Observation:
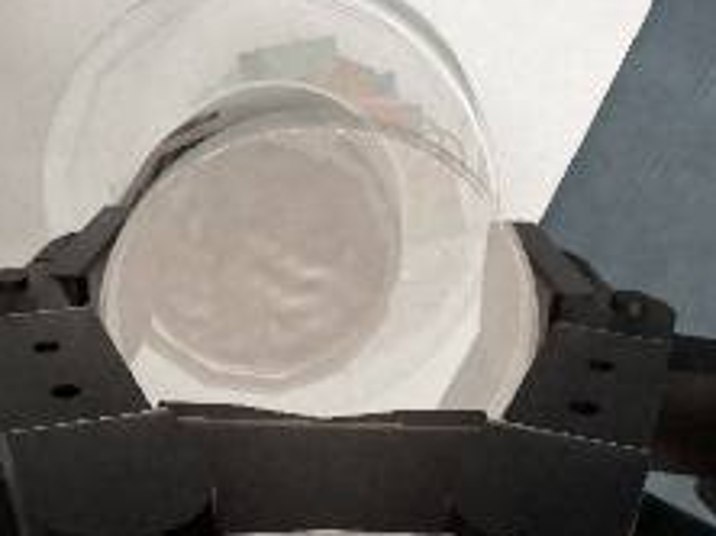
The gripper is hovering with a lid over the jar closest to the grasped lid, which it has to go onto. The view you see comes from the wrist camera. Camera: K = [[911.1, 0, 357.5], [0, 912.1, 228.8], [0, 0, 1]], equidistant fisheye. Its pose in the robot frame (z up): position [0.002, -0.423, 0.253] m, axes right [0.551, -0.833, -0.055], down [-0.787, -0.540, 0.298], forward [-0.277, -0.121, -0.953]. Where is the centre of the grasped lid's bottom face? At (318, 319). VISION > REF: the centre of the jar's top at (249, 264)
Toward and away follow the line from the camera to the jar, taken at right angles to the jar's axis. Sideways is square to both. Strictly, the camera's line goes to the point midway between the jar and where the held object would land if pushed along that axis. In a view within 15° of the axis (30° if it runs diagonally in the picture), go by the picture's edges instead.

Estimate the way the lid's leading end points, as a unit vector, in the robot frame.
[-0.06, 0.07, -1.00]
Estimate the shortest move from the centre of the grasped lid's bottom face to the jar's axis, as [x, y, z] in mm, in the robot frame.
[-12.1, 10.6, 0.0]
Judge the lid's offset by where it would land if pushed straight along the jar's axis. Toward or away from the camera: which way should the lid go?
Away from the camera
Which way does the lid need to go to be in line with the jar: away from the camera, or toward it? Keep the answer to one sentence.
It needs to go away from the camera.
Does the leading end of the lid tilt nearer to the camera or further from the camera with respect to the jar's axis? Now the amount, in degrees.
2.3° further
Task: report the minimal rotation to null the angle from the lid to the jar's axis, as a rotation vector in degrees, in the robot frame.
[-4, -3, 0]
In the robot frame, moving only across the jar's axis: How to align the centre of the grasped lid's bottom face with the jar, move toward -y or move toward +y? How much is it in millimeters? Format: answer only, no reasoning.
10.6 mm +y
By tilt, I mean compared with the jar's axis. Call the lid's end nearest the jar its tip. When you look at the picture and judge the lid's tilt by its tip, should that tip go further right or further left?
The tip should go further right.
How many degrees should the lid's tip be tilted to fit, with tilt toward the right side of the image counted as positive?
4.9°
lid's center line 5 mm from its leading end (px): (318, 334)
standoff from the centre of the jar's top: 33.6 mm
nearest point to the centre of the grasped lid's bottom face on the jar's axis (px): (210, 343)
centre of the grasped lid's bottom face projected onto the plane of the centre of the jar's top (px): (336, 243)
